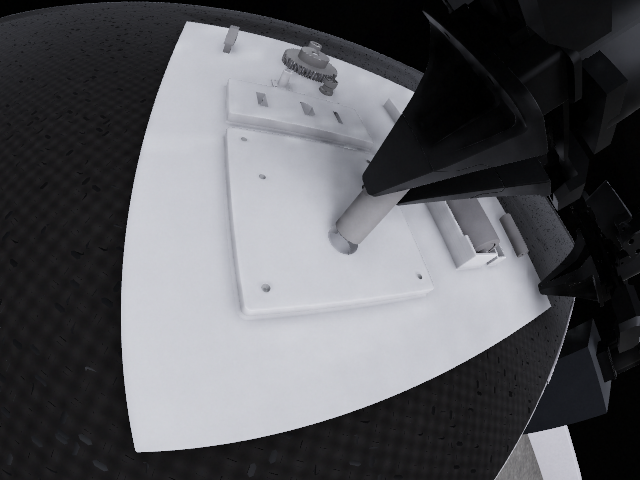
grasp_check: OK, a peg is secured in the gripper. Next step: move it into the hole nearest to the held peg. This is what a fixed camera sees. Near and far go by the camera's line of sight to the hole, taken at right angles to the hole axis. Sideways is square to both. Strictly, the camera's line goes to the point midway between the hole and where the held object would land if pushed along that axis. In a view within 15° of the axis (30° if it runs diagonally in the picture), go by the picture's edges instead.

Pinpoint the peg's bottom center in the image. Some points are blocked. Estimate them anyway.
[348, 232]
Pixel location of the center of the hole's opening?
[343, 239]
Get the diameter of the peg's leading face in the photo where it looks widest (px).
32
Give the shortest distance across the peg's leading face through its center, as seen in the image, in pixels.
14
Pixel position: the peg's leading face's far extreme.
[352, 227]
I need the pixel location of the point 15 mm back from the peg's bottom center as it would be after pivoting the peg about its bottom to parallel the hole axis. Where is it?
[364, 215]
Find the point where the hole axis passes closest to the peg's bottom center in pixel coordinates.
[348, 233]
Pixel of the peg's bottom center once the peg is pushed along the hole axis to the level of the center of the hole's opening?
[342, 238]
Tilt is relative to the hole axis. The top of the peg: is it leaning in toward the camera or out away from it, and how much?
Out away from the camera, 17.4 degrees
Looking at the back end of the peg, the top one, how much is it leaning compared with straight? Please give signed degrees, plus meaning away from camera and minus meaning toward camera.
+17.4°
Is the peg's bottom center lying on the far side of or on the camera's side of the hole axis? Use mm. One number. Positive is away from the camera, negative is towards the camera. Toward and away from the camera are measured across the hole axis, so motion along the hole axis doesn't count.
0
